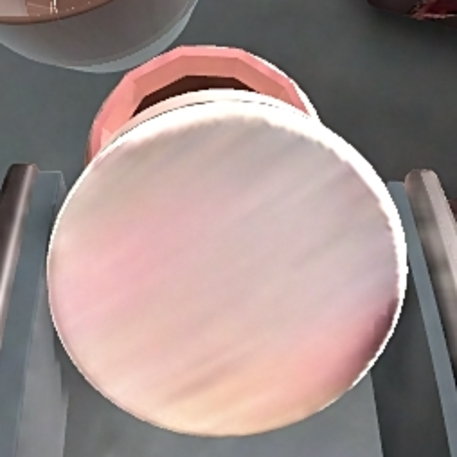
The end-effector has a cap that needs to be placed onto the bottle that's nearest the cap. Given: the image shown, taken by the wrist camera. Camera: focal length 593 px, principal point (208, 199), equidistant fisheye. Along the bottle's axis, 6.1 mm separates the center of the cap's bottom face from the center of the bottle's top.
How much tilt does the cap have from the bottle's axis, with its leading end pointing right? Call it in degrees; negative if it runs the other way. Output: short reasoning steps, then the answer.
Leading end at (220, 237)
10 mm back along its center line: (225, 264)
If it were straight, that would be at (221, 242)
The difference has a component of 3.8 px right
At about 8.19 px/mm, that's 3.8 / 8.19 = 0.5 mm
Its tail end leans asin(0.5 / 10) = 3° that way, so its leading end points left
=> -3
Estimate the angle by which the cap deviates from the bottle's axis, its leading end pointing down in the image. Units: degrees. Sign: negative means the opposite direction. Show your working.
Leading end at (220, 237)
10 mm back along its center line: (225, 264)
If it were straight, that would be at (221, 242)
The difference has a component of 21.8 px down in the image
At about 8.14 px/mm, that's 21.8 / 8.14 = 2.7 mm
Its tail end leans asin(2.7 / 10) = 16° that way, so its leading end points up in the image
=> -16
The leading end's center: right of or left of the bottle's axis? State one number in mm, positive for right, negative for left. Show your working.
Leading end at (220, 237), bottle at (205, 158)
Gap along the axis ≈ 6.1 mm
Pushed straight on, it lands at (220, 234)
Its miss has a component of 15.0 px right
Scale that way ≈ 6.74 px/mm
Offset = 15.0 / 6.74 = 2.2 mm
=> +2.2
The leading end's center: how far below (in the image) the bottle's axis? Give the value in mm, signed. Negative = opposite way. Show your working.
Leading end at (220, 237), bottle at (205, 158)
Gap along the axis ≈ 6.1 mm
Pushed straight on, it lands at (220, 234)
Its miss has a component of 75.4 px down in the image
Scale that way ≈ 6.74 px/mm
Offset = 75.4 / 6.74 = 11.2 mm
=> +11.2
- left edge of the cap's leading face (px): (74, 238)
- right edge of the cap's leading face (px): (363, 234)
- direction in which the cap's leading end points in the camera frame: [-0.04, -0.27, 0.96]
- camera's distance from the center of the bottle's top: 8.8 cm
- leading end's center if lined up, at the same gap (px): (204, 156)
